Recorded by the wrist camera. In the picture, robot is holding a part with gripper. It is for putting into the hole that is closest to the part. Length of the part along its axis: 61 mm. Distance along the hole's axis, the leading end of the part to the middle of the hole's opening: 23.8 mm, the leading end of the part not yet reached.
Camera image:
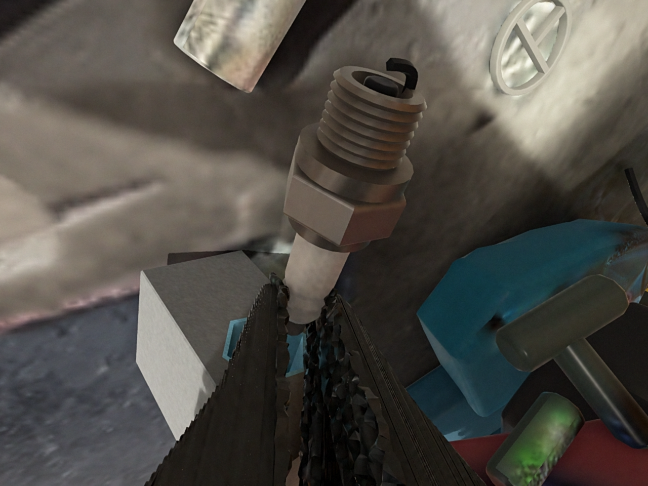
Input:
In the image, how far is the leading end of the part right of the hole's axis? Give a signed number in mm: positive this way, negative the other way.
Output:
+4.6
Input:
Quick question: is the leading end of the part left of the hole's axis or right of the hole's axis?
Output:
right
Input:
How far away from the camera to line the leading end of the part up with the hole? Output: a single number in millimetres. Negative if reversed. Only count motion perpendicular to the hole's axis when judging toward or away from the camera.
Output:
+14.8
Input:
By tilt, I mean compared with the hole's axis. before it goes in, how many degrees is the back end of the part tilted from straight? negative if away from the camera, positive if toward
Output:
+9°
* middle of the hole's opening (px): (267,344)
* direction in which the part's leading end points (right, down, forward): [-0.28, 0.73, 0.62]
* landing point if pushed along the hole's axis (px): (270,389)
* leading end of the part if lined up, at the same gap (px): (285,284)
